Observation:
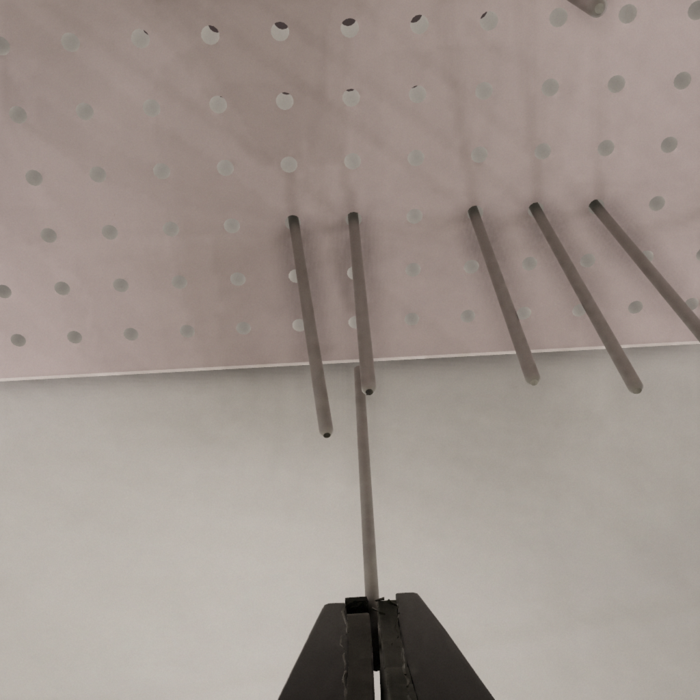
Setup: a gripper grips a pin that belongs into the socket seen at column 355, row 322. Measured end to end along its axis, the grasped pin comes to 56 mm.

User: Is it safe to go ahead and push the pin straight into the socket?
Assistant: No. Swing the pin's back end 3 degrees towards the camera, pivoting on its leading end. Move the pin 4 mm towards the camera. Then slide it straight in.
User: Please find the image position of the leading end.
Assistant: [358, 367]
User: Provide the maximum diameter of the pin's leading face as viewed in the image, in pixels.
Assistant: 10 px
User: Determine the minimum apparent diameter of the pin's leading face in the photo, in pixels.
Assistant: 8 px
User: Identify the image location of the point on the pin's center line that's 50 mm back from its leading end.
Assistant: [373, 626]
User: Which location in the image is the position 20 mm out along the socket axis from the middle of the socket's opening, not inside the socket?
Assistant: [361, 389]
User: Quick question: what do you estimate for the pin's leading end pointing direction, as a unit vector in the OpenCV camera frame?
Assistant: [-0.03, -0.59, 0.81]
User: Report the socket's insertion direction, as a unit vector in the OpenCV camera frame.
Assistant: [-0.04, -0.55, 0.84]
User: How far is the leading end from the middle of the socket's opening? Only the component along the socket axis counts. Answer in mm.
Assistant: 9 mm
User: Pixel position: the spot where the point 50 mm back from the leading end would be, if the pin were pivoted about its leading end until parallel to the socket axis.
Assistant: [377, 611]
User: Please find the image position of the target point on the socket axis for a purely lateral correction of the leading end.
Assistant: [357, 349]
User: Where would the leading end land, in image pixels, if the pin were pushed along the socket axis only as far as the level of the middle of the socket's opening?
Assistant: [356, 339]
